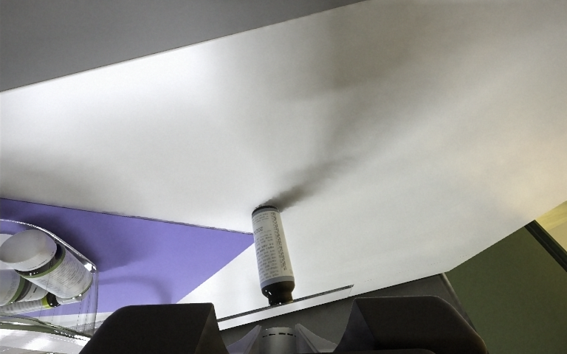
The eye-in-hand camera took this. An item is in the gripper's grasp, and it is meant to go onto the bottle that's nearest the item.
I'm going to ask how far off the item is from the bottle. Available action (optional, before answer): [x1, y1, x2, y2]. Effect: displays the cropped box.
[220, 254, 320, 354]
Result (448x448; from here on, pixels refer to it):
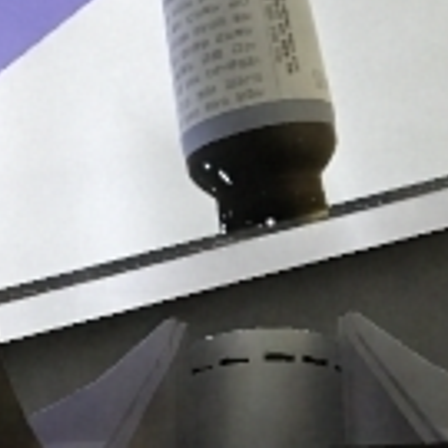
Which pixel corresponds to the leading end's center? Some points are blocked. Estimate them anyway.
(263, 351)
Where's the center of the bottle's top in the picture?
(275, 223)
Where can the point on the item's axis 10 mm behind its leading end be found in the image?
(265, 442)
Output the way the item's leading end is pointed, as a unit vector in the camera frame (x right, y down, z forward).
[-0.03, -0.67, 0.74]
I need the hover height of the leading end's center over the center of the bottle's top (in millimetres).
15.1 mm
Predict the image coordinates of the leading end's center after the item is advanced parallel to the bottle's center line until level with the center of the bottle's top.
(243, 228)
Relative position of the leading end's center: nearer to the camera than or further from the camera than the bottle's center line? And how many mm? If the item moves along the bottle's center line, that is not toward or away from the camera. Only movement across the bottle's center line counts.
Hard to tell from this view: somewhere between 10.0 mm nearer and 2.0 mm further. A closer look or another angle would help.
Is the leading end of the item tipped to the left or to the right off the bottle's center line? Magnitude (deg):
right, 9°
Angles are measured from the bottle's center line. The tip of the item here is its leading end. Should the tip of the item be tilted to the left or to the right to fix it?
The tip should be tilted to the left.
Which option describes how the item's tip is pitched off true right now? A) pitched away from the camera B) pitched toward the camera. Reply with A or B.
A
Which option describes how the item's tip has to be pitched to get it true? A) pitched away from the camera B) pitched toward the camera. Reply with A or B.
B
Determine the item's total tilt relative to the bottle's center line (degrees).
14°
